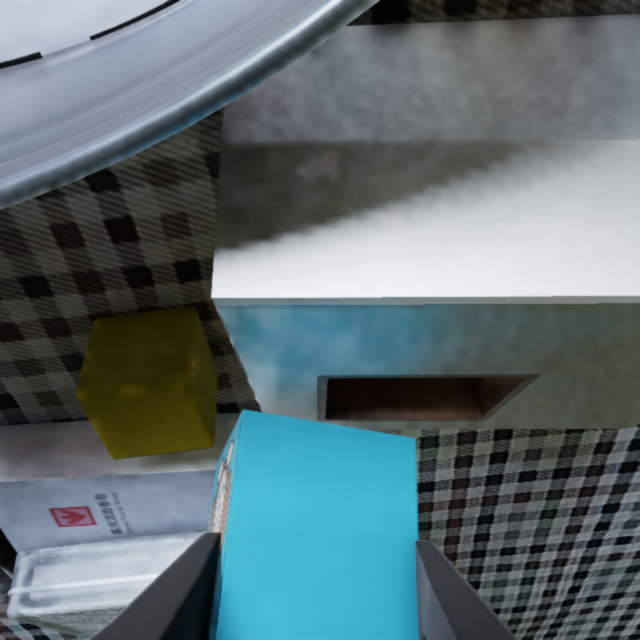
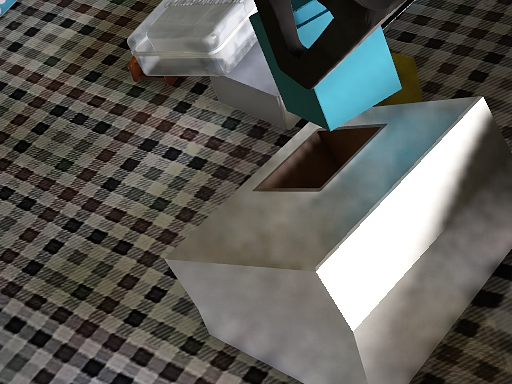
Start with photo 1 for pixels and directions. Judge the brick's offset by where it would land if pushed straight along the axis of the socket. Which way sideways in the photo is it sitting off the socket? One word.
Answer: left
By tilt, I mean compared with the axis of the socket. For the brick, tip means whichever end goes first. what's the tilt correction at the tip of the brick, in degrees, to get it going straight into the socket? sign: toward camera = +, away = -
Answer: +10.3°
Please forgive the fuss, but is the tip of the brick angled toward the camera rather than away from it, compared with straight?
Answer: No
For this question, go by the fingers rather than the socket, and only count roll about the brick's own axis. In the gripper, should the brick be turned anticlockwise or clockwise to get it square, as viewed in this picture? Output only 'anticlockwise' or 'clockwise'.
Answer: anticlockwise
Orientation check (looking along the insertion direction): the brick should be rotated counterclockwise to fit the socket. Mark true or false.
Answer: True
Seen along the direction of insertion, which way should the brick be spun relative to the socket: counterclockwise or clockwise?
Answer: It should be spun counterclockwise.
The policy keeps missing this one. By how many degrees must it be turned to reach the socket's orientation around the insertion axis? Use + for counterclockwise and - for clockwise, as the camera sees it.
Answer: 15.4°
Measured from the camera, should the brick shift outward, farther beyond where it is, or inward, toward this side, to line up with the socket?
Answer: Outward
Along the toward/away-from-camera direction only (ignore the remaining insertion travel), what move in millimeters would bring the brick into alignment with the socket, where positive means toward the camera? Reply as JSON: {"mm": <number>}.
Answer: {"mm": -2}
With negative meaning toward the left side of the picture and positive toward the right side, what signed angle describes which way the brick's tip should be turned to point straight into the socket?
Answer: -3.0°
